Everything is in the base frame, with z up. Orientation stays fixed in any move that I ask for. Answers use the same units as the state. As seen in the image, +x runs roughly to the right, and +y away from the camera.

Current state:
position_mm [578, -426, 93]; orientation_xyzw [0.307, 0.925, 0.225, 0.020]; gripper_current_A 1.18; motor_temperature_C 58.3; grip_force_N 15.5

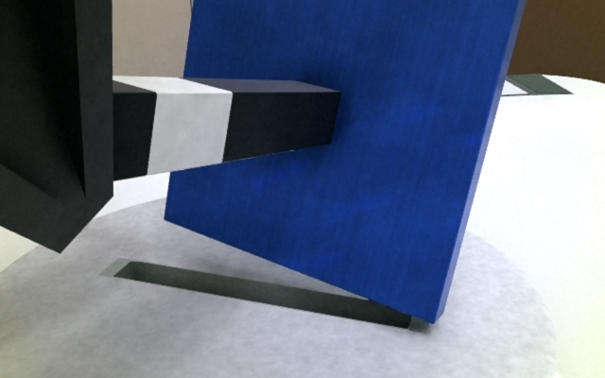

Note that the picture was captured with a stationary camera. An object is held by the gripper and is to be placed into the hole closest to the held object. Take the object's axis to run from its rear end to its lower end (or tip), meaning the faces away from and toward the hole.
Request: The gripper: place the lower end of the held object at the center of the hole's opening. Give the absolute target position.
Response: [569, -427, 86]
